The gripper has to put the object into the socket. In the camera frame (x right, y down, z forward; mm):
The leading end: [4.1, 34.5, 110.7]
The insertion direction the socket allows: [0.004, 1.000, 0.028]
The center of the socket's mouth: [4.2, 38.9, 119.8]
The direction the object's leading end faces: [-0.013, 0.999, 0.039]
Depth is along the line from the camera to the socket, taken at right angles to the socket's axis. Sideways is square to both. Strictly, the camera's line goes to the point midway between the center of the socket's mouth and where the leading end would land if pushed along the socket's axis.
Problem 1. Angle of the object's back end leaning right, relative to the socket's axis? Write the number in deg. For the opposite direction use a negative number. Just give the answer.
1
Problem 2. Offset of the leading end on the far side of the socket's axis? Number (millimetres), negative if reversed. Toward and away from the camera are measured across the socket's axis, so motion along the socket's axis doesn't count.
-8.9
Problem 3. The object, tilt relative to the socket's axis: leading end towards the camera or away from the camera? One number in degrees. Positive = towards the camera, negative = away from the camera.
-1
